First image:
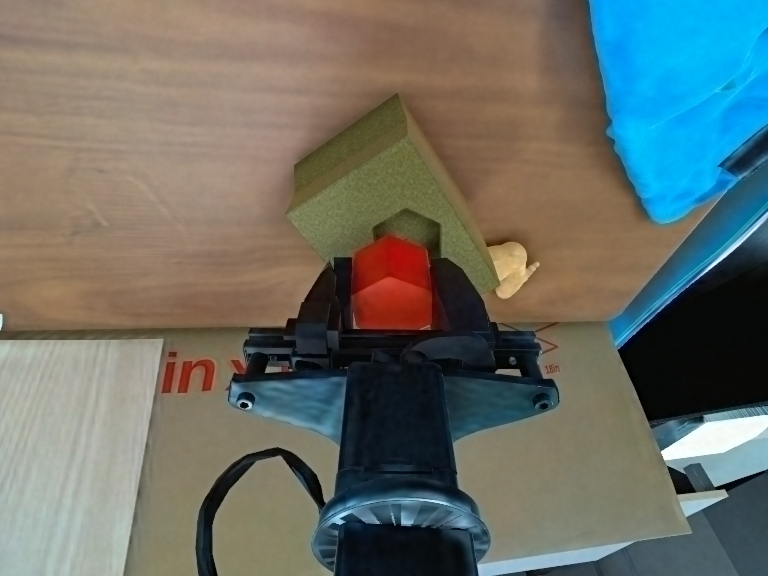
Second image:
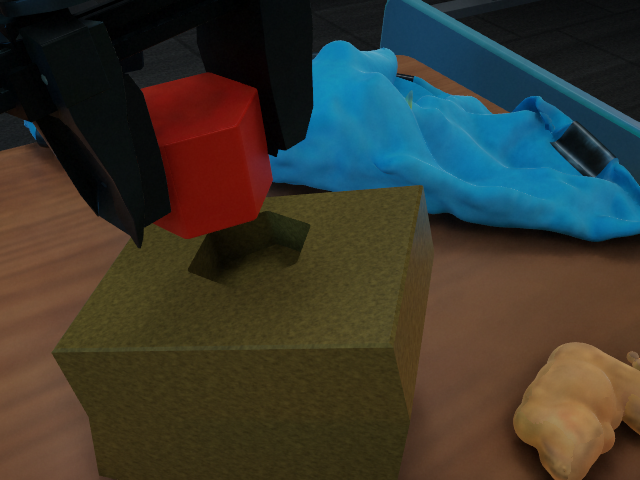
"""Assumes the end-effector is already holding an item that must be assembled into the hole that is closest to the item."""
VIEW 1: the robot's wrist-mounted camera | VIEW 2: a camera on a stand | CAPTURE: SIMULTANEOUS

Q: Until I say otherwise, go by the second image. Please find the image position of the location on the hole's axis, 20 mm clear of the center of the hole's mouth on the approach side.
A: (228,185)

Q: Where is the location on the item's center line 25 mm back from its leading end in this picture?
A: (186,111)

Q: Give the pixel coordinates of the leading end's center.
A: (207,198)

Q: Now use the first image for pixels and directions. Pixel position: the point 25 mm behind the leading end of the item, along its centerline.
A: (392,308)

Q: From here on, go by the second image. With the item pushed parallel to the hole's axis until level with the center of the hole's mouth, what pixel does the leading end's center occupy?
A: (230,261)

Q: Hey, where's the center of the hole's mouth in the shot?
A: (249,247)

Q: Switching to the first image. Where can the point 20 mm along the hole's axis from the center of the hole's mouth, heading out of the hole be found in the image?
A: (408,265)

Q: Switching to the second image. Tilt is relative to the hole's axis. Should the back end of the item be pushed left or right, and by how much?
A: Left, 5°

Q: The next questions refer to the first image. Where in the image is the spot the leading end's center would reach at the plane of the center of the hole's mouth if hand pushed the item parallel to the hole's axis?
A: (392,243)

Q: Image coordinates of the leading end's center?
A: (391,266)

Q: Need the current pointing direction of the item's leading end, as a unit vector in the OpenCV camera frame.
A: [0.00, -0.68, 0.74]

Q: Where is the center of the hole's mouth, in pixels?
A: (407,243)

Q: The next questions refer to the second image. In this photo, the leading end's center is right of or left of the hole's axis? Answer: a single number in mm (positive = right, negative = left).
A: -6.2

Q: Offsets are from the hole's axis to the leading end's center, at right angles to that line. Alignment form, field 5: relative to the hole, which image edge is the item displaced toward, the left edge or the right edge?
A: Left edge

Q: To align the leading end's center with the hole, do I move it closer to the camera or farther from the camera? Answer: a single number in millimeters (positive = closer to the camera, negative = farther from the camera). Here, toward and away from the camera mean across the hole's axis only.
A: -3.8

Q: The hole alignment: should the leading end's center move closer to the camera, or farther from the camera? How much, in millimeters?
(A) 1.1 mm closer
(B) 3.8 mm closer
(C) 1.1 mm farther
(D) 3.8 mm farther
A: D

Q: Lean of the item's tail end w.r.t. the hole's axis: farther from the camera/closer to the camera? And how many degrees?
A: Closer, 6°
